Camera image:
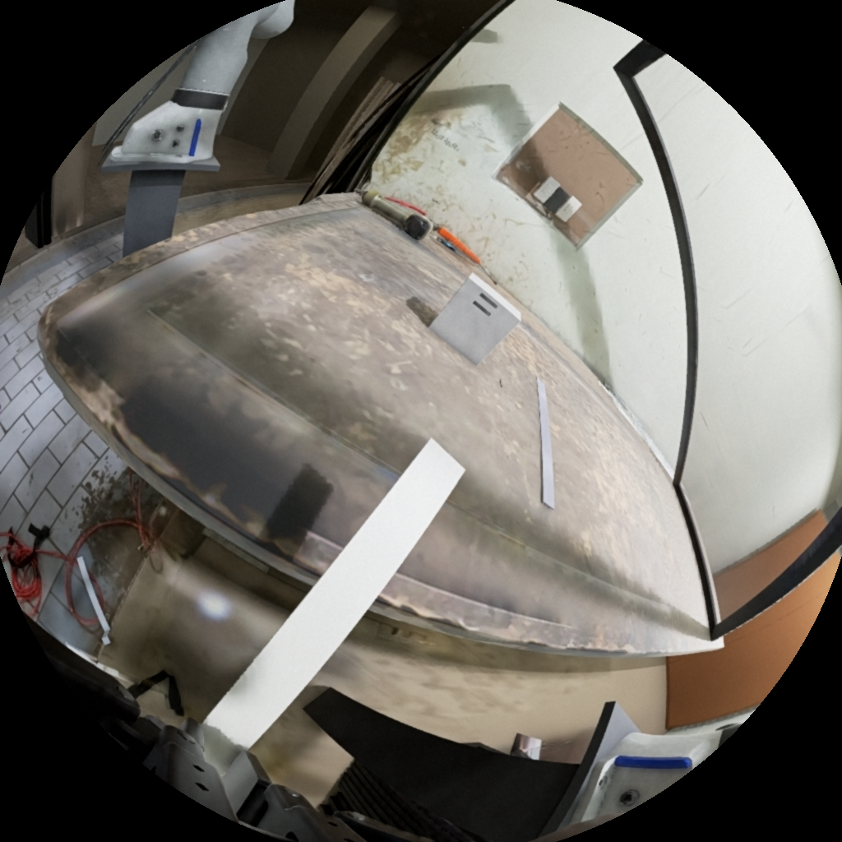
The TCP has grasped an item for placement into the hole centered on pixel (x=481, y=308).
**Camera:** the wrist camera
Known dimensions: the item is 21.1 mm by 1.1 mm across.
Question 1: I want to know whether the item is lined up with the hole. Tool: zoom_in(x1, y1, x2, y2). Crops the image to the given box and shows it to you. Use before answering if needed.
zoom_in(290, 150, 700, 560)
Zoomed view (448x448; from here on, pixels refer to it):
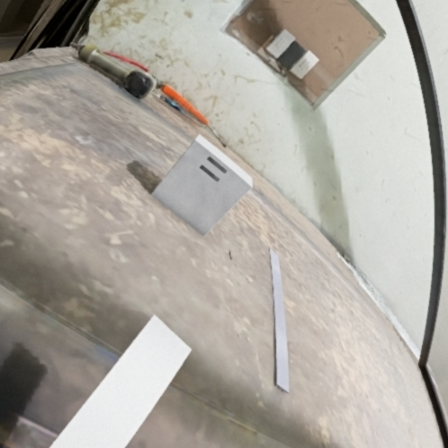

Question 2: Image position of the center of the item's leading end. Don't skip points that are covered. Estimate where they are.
[172, 332]

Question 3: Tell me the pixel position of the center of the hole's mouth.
[209, 173]

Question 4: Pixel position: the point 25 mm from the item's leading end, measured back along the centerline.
[138, 381]

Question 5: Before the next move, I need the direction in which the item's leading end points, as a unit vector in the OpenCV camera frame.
[0.54, -0.66, 0.53]

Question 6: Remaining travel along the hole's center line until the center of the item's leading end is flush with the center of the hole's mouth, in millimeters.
Unclear from this far: probably 233 to 270 mm. A closer look would help.

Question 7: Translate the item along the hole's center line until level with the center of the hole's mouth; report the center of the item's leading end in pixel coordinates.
[220, 166]

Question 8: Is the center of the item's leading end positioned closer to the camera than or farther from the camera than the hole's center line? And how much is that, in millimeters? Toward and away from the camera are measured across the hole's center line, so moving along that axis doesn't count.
11 mm closer

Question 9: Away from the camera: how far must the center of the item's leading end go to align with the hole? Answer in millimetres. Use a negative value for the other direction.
11

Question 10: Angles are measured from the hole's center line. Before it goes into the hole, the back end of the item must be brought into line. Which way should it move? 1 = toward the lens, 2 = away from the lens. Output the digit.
1

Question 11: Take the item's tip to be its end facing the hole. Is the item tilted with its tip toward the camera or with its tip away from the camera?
It's tilted 15° with its tip toward the camera.
